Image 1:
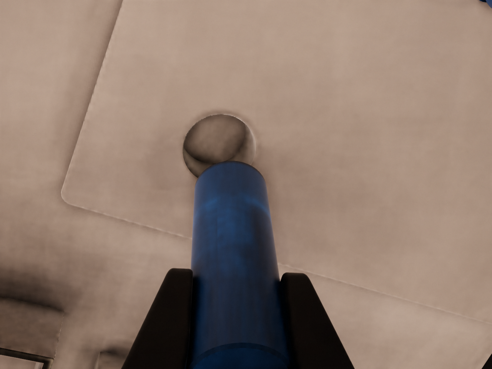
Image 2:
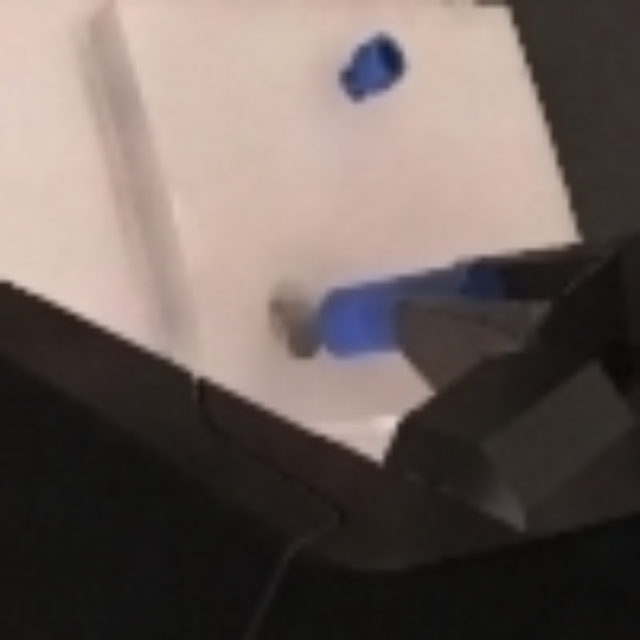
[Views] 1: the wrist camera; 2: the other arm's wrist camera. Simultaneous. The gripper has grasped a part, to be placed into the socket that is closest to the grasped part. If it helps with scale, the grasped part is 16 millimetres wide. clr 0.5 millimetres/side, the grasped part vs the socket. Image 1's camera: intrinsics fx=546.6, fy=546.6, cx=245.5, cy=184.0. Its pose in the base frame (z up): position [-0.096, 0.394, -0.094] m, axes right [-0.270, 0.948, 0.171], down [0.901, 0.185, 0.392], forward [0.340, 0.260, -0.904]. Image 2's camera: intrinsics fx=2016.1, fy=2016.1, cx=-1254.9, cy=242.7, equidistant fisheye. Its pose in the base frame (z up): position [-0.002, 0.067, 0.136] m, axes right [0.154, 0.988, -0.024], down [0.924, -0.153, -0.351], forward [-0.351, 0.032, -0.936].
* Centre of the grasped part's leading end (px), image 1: (230, 190)
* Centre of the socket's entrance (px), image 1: (219, 150)
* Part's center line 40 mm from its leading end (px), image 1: (237, 333)
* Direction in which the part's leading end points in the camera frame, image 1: [-0.05, -0.57, 0.82]
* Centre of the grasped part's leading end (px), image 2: (340, 323)
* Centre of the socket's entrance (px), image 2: (297, 321)
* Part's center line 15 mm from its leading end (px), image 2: (382, 316)
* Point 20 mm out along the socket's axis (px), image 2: (350, 291)
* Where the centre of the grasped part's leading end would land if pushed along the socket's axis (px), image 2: (310, 340)
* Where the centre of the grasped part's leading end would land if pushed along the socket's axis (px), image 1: (223, 170)
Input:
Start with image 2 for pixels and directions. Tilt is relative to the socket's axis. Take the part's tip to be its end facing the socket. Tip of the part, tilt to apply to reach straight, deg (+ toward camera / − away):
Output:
5°
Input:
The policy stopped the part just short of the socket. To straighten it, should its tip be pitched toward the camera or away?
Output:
Its tip should be pitched toward the camera.
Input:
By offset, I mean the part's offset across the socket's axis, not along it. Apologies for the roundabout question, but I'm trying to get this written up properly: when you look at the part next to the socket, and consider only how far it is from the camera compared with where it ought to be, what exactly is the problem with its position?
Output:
It's too far from the camera
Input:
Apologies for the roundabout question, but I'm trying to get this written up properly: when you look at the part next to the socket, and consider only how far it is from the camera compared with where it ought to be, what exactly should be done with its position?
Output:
Move it closer to the camera
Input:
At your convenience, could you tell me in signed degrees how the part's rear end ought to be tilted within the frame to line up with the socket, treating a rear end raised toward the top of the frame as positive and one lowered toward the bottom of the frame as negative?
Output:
+12°
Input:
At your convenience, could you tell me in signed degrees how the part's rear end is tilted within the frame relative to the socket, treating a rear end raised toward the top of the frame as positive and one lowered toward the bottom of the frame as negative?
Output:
-12°
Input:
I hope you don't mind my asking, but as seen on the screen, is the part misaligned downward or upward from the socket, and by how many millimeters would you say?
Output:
Downward, 5.2 mm
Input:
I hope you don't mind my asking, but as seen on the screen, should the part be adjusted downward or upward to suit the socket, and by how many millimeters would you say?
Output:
Upward, 5.2 mm
